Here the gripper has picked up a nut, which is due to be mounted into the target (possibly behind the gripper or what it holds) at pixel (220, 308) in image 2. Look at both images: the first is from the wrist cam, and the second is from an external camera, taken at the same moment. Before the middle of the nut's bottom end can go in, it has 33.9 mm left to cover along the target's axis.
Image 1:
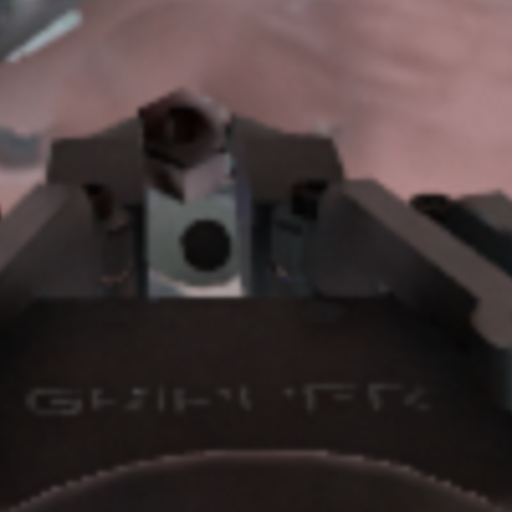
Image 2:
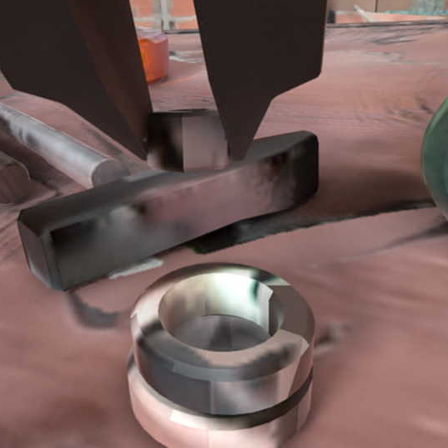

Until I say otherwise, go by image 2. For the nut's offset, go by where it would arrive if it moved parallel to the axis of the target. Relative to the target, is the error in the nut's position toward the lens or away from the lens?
Toward the lens

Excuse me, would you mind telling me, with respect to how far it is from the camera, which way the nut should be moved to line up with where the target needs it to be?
Farther from the camera

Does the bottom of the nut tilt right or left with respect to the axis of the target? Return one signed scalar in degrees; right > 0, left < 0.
-1

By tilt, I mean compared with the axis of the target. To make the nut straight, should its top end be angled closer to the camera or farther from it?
It should be angled closer to the camera.

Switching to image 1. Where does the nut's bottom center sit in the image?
(182,164)

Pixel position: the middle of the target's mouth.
(199,215)

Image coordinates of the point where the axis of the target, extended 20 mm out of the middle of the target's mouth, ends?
(204,174)

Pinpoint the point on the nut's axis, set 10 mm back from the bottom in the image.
(183,125)

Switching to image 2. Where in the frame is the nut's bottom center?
(190,166)

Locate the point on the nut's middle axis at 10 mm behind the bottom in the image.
(188,110)

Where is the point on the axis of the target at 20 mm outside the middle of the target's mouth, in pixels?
(217,225)

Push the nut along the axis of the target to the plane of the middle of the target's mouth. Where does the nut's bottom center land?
(198,318)

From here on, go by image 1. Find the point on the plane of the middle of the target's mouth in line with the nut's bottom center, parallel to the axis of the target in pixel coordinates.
(177,235)
